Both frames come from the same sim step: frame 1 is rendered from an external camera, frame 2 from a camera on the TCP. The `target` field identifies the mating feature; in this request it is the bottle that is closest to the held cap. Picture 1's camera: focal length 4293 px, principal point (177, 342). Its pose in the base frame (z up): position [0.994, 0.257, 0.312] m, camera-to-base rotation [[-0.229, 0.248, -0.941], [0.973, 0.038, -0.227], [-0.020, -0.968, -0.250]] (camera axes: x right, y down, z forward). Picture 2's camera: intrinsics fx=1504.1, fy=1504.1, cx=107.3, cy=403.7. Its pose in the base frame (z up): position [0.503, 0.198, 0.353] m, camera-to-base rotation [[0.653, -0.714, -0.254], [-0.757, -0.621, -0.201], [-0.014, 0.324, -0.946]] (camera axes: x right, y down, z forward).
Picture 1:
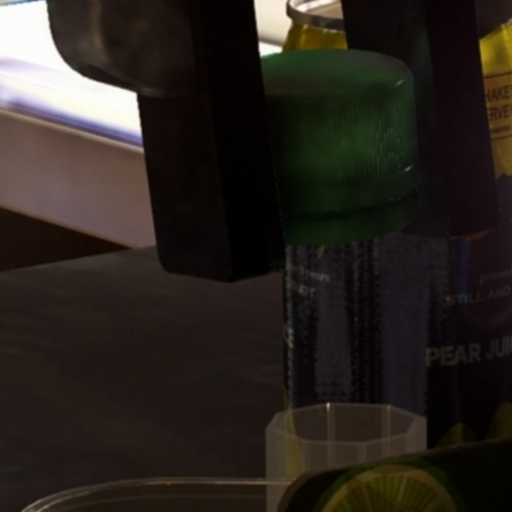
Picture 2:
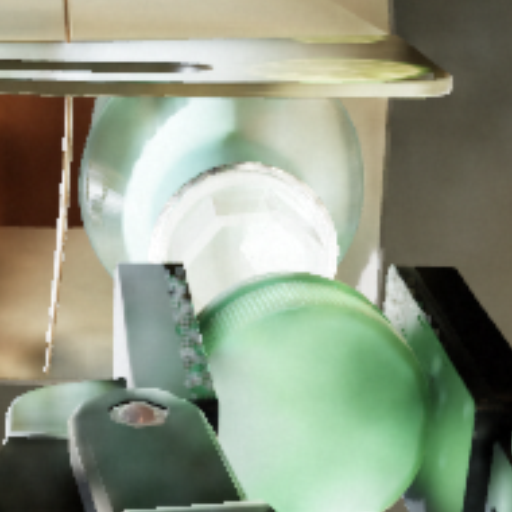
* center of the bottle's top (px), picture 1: (346, 423)
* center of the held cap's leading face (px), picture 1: (320, 216)
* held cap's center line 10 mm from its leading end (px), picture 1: (316, 140)
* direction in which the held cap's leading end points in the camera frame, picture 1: [0.06, 0.95, 0.32]
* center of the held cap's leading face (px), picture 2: (282, 378)
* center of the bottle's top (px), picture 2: (252, 287)
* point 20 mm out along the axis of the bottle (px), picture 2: (265, 331)
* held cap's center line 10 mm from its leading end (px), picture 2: (298, 402)
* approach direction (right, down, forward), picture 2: [0.01, -0.32, 0.95]
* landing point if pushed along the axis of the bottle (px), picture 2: (262, 315)
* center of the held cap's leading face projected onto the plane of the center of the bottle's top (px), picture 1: (322, 418)
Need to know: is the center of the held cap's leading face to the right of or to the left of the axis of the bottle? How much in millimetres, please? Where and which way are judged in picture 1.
3.0 mm left
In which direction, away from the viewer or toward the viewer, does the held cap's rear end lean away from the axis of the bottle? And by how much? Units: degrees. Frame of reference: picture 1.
4° toward
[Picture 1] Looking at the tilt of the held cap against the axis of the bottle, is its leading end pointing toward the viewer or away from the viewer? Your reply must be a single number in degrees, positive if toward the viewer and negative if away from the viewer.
-4
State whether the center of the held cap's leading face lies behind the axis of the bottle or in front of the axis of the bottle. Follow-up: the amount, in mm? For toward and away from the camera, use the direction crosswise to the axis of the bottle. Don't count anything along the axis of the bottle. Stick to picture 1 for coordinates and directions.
2.4 mm behind
